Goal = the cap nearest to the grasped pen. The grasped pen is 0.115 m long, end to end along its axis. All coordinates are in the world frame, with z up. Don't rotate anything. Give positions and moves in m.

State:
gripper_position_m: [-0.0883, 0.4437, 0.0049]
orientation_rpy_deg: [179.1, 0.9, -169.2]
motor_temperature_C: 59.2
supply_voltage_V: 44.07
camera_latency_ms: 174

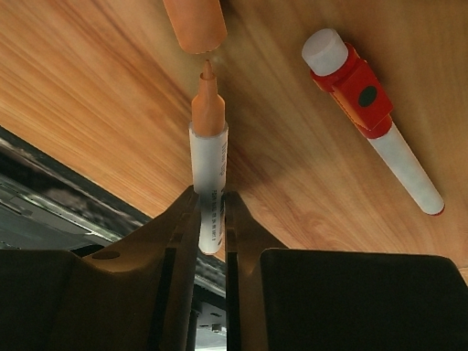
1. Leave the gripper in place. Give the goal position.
[-0.0883, 0.4437, 0.0049]
